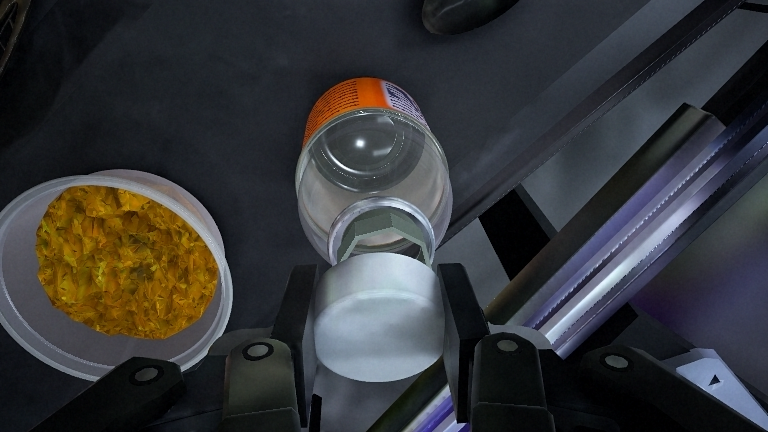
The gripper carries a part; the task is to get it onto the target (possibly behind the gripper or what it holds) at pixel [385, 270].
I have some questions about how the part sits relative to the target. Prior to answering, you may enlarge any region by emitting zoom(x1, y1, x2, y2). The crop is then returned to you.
zoom(290, 100, 590, 400)
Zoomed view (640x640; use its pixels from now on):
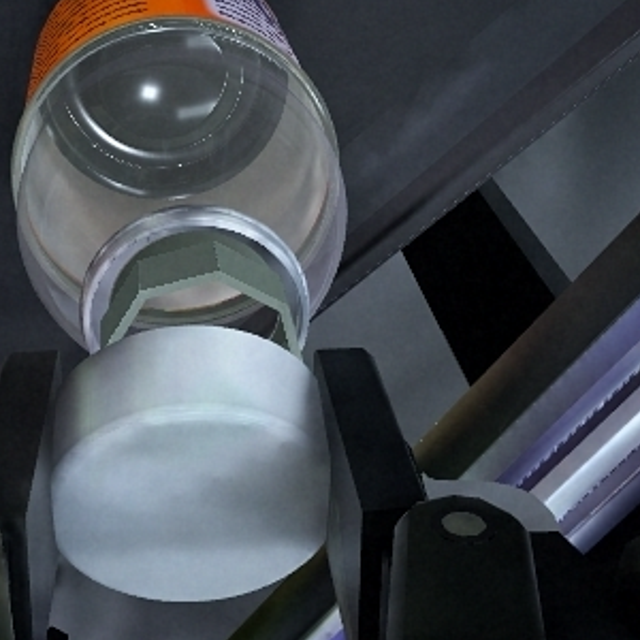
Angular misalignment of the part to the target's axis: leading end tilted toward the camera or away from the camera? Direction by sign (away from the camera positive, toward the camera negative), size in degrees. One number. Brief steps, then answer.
If it were straight, the part would be seen about 33° from end-on
It's seen about 48° from end-on
Its tail end leans 48 - 33 = 15° away from the camera, so its leading end points toward the camera
Answer: -15
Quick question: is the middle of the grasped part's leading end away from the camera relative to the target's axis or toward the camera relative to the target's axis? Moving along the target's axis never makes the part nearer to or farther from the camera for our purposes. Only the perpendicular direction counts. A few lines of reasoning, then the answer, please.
Leading end at (188, 427), target at (204, 363)
Gap along the axis ≈ 23.0 mm
Pushed straight on, it lands at (179, 337)
Its miss has a component of 28.6 px toward the camera
Scale that way ≈ 6.26 px/mm
Offset = 28.6 / 6.26 = 4.6 mm
Answer: Toward
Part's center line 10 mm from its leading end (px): (192, 492)
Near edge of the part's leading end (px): (173, 324)
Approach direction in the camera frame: [-0.06, -0.41, 0.91]
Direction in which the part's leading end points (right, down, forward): [-0.05, -0.63, 0.77]
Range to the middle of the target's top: 17.7 cm
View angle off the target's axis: 30°
